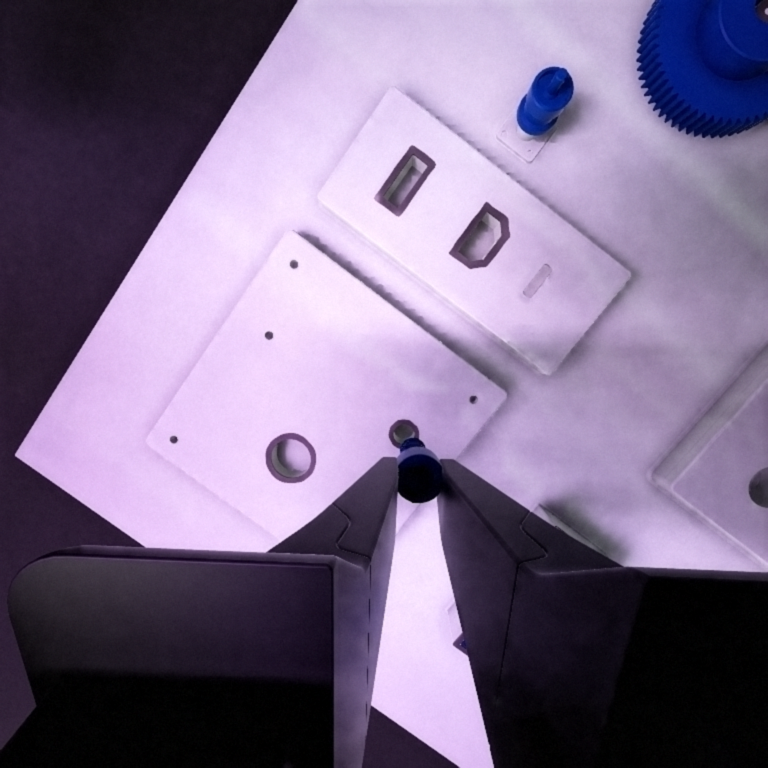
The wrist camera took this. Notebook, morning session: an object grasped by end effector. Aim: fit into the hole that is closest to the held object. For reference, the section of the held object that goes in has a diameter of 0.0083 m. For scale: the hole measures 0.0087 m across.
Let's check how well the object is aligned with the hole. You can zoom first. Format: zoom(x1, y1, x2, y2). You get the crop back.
zoom(340, 360, 480, 500)
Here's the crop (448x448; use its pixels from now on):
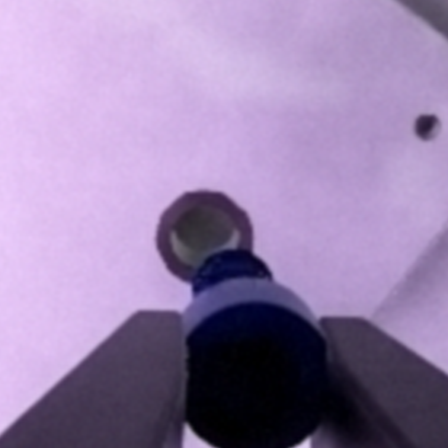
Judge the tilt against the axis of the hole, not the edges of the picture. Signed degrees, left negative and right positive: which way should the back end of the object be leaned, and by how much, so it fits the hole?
-2°
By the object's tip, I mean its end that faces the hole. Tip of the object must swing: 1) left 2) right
2
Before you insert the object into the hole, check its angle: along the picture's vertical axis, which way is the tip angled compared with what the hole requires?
Down
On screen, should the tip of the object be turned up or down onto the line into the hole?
up
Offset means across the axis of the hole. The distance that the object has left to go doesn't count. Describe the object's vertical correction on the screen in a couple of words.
Move it down
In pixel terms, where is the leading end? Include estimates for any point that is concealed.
(232, 287)
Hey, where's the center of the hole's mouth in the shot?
(204, 239)
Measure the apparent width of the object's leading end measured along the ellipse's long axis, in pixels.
82
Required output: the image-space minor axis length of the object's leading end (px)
79
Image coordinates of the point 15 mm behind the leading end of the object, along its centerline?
(243, 331)
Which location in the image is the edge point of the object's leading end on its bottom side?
(232, 327)
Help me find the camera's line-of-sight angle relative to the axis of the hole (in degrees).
15
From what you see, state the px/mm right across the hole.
7.7
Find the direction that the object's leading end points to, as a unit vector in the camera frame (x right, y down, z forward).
[0.01, -0.10, 1.00]
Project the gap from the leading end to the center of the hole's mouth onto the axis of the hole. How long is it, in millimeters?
Can't tell exactly from nearly end-on: about 29 to 47 mm. A look from the side would settle it.
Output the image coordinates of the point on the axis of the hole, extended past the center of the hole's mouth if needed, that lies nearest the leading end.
(208, 325)
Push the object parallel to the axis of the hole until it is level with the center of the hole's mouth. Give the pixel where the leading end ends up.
(223, 208)
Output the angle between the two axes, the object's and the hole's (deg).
2
